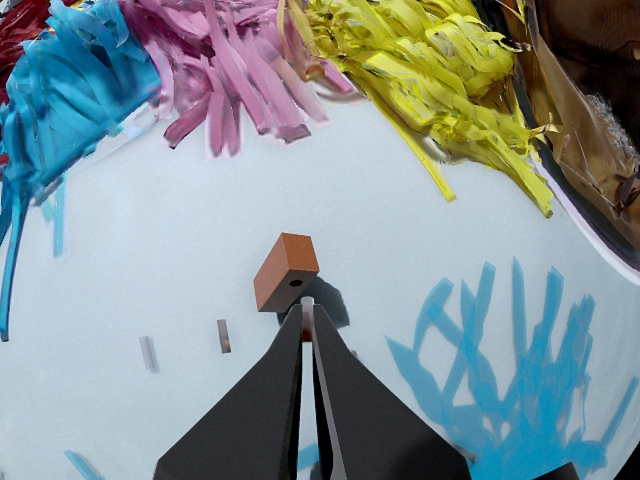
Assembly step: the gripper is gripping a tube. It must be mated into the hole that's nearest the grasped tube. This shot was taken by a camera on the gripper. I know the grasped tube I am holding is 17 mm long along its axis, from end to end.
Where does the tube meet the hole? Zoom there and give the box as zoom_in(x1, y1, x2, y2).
zoom_in(250, 260, 350, 360)
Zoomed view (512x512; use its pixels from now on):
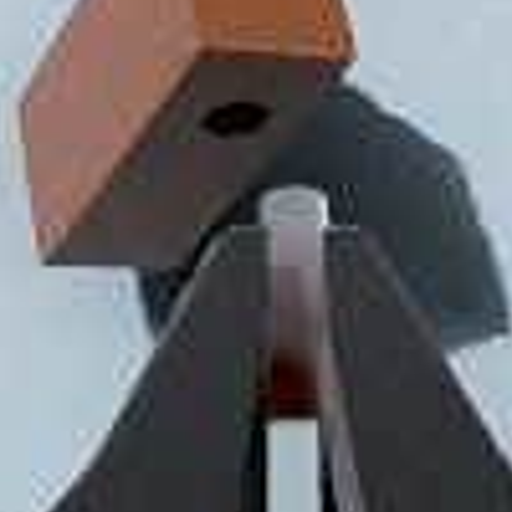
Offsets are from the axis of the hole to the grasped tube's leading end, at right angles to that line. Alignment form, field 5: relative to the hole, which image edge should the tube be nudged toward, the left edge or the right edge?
Left edge
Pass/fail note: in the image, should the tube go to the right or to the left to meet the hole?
To the left
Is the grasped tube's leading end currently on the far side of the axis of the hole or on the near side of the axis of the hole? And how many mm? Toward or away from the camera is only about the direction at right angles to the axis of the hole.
5.2 mm to the far side
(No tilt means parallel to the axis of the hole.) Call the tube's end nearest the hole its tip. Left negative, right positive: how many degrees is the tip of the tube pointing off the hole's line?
12°
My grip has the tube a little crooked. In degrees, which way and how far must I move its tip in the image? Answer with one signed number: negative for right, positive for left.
12°
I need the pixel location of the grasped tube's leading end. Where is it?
(294, 200)
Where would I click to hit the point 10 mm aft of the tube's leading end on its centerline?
(294, 326)
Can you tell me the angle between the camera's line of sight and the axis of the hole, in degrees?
62
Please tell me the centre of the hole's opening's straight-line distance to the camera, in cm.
11.4 cm
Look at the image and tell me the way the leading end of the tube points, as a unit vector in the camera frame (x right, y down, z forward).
[-0.02, -0.81, 0.59]
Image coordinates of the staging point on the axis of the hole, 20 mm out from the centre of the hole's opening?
(294, 375)
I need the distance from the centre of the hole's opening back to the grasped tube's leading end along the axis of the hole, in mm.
4.9
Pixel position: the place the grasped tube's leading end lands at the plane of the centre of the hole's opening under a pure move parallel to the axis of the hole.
(280, 142)
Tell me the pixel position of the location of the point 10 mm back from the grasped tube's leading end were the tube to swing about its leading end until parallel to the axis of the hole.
(324, 323)
